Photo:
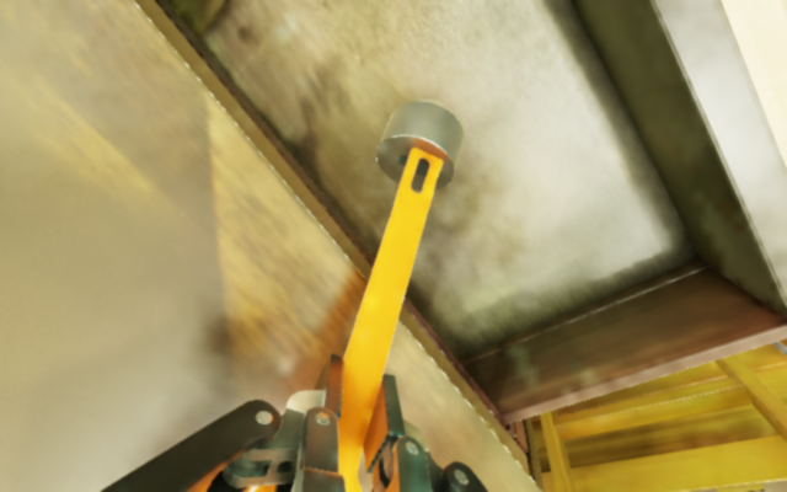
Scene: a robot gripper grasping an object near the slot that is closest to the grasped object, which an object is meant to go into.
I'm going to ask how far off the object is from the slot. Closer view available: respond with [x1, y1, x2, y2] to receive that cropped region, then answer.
[350, 110, 520, 280]
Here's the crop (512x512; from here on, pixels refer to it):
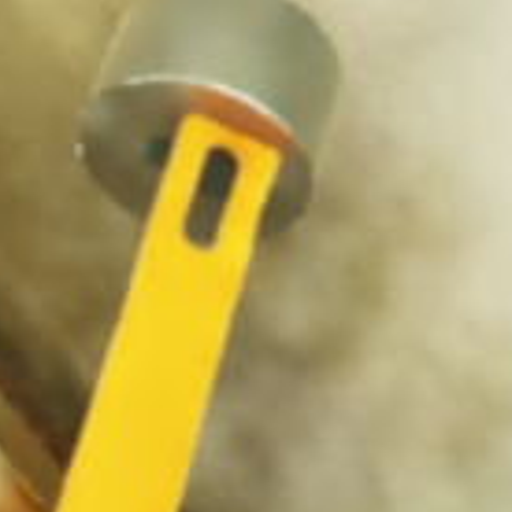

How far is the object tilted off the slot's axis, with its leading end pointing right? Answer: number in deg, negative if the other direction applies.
-1

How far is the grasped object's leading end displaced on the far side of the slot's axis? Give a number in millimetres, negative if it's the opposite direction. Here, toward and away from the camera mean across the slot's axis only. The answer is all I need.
-16.6

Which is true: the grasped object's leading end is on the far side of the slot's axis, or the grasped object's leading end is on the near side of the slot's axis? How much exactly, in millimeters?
Near side, 16.6 mm

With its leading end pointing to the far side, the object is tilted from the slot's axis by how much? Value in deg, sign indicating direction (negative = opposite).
+1

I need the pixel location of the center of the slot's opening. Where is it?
(192, 170)

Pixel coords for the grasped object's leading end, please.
(232, 135)

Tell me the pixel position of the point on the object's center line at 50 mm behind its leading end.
(171, 330)

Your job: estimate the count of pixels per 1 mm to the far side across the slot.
2.7

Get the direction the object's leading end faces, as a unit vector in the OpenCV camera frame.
[0.28, -0.87, 0.41]

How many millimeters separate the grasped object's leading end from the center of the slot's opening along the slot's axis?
1.0 mm

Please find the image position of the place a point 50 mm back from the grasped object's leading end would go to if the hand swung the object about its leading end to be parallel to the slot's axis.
(167, 331)

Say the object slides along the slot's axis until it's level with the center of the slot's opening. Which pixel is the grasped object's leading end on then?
(233, 132)
